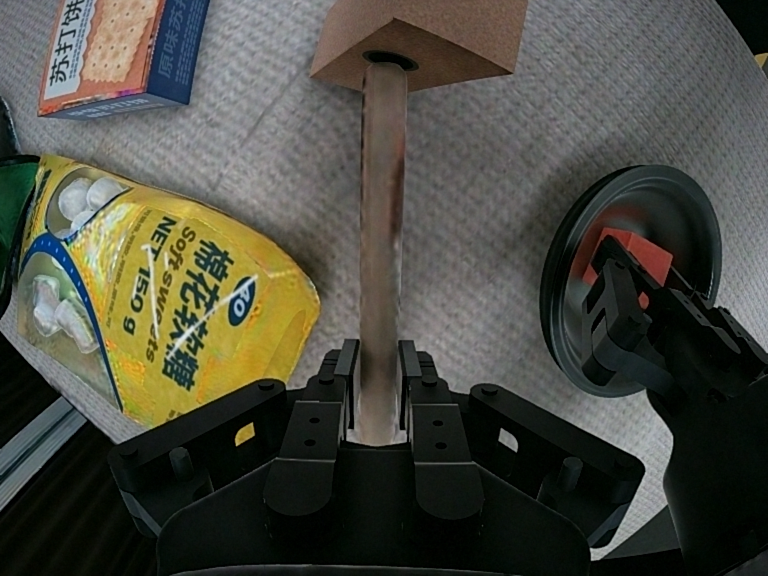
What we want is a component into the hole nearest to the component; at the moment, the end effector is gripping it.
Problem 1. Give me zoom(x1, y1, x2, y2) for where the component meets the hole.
zoom(250, 0, 490, 240)
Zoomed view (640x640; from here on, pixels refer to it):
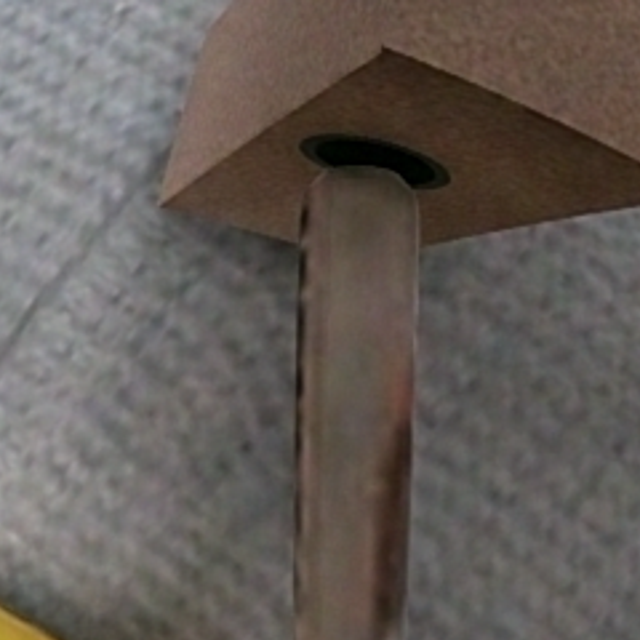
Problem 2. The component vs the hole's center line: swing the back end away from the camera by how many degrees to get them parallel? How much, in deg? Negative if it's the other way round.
2
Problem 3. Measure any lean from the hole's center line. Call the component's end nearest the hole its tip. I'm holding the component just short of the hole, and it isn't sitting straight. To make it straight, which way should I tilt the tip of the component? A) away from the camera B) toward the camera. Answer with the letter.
B
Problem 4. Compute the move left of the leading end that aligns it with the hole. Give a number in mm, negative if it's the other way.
-1.5
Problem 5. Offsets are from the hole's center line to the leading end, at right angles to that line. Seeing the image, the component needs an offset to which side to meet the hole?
The right
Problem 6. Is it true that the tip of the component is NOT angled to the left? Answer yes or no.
no
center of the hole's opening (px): (374, 163)
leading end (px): (360, 177)
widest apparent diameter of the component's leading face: 98 px
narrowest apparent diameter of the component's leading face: 29 px
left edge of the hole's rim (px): (313, 149)
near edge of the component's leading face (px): (363, 162)
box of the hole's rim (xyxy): [314, 140, 435, 184]
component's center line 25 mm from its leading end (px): (356, 344)
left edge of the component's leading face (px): (311, 175)
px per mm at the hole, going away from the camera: 2.0
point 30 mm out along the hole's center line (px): (325, 359)
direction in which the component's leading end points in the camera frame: [0.02, -0.96, -0.27]
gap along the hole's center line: 2.4 mm
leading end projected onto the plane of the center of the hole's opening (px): (364, 162)
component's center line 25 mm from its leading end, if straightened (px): (319, 340)
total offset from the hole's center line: 1.8 mm
